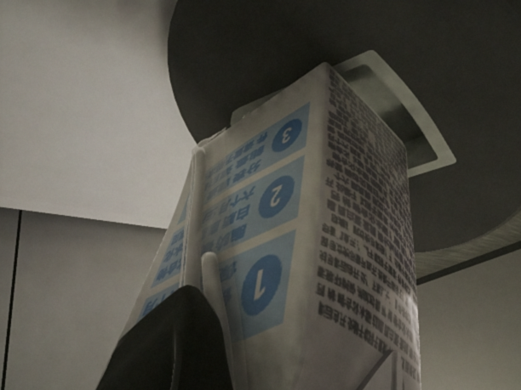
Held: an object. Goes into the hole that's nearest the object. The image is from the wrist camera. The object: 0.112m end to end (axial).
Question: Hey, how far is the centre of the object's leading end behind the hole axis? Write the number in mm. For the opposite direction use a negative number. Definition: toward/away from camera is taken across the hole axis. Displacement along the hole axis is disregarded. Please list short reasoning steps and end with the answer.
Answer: Leading end at x=291, y=145, hole at x=326, y=139
Gap along the axis ≈ 11.9 mm
Pushed straight in, it lands at x=304, y=124
Its miss has a component of 2.0 px toward the viewer
Scale that way ≈ 1.88 px/mm
Offset = 2.0 / 1.88 = 1.1 mm
Answer: -1.1

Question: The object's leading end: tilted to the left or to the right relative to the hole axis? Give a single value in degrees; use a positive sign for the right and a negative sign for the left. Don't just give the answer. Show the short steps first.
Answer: Leading end at x=291, y=145
50 mm back along its center line: x=268, y=255
If it were straight, that would be at x=222, y=255
The difference has a component of 38.9 px to the right
At about 3.53 px/mm, that's 38.9 / 3.53 = 11.0 mm
Its rear end leans asin(11.0 / 50) = 13° that way, so its leading end points to the left
Answer: -13

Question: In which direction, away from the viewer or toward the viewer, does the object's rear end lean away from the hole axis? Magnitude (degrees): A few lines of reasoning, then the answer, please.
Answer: If it were straight, the object would be seen about 49° from end-on
It's seen about 37° from end-on
Its rear end leans 49 - 37 = 12° toward the viewer, so its leading end points away from the viewer
Answer: 12° toward

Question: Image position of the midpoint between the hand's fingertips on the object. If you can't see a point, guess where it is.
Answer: x=233, y=363

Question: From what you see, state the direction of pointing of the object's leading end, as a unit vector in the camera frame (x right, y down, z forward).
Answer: [0.17, -0.70, 0.69]
